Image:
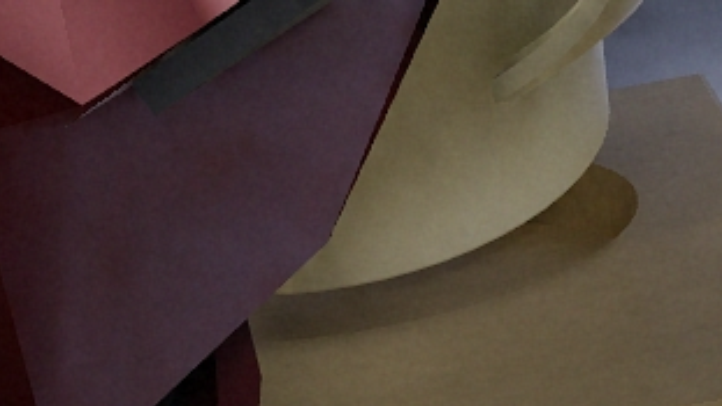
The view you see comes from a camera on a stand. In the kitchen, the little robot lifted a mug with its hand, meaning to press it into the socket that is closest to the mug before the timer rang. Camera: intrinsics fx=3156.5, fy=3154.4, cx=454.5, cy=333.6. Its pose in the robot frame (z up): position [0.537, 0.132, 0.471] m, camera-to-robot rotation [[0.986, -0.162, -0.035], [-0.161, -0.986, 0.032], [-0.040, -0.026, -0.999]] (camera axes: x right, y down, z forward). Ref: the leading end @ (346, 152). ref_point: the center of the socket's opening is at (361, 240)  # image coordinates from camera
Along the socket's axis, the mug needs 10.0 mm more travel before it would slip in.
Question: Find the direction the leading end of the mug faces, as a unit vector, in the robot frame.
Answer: [0.02, -0.83, -0.55]
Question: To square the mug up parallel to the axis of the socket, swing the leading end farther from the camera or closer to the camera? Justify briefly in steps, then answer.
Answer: If it were straight, the mug would be seen about 75° from end-on
It's seen about 62° from end-on
Its back end leans 75 - 62 = 13° closer to the camera, so its leading end points farther from the camera
Answer: closer
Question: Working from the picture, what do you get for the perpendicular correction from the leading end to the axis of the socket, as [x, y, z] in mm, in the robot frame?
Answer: [0.2, -2.3, 6.0]
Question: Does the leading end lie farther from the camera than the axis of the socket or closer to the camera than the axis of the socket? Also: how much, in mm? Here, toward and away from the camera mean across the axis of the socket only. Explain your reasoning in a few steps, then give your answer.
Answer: Leading end at (346, 152), socket at (361, 240)
Gap along the axis ≈ 10.0 mm
Pushed straight in, it lands at (359, 226)
Its miss has a component of 14.4 px farther from the camera
Scale that way ≈ 2.26 px/mm
Offset = 14.4 / 2.26 = 6.4 mm
Answer: farther, 6.4 mm
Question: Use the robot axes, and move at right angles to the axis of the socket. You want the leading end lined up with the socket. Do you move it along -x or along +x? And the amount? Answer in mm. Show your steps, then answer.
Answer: Move right ≈ -0.2 mm, along [1.00, 0.02, -0.06]
Move farther from the camera ≈ -6.4 mm, along [-0.06, 0.35, -0.93]
x: -0.2 × 1.0 + -6.4 × -0.06 = 0.2 mm
Answer: +x, 0.2 mm
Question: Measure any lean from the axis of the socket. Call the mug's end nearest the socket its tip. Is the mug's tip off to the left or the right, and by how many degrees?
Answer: The right, 2°
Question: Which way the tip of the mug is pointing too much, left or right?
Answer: It points too much to the right.
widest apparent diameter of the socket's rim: 559 px
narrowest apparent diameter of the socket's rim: 163 px
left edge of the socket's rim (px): (85, 291)
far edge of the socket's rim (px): (347, 167)
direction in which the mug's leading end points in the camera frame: [0.18, 0.83, 0.52]
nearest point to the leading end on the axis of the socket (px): (347, 166)
